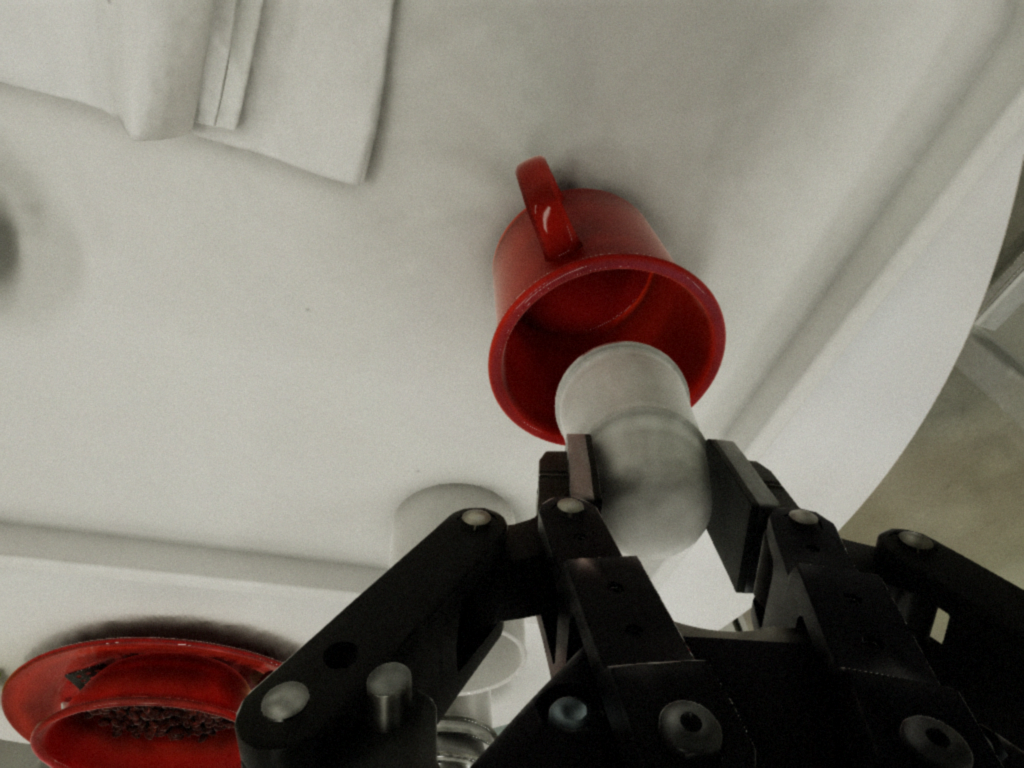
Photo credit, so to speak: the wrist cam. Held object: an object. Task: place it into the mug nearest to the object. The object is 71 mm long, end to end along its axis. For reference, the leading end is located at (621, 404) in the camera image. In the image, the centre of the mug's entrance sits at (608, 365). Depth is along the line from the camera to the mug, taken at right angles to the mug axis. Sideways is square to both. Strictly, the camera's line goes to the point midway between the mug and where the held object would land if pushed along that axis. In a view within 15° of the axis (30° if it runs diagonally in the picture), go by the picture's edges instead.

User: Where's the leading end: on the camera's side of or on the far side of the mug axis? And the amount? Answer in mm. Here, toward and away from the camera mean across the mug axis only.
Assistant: 5 mm to the camera's side
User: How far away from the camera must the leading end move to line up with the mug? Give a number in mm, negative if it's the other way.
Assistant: 5
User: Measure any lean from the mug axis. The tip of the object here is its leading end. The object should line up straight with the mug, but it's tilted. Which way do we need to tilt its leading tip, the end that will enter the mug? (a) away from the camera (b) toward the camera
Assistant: b
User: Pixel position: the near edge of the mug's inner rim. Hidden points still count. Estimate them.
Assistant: (579, 276)
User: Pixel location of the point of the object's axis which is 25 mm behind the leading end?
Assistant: (631, 435)
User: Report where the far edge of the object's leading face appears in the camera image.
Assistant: (640, 460)
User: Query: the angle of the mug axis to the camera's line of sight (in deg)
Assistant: 39
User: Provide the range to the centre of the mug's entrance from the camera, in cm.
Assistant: 24.1 cm
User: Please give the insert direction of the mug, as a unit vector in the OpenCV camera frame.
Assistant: [-0.08, -0.62, 0.78]
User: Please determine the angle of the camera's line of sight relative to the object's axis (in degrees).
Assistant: 23
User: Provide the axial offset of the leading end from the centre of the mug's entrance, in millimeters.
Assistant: 29
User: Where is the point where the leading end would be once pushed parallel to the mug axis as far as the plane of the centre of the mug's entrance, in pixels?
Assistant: (605, 355)
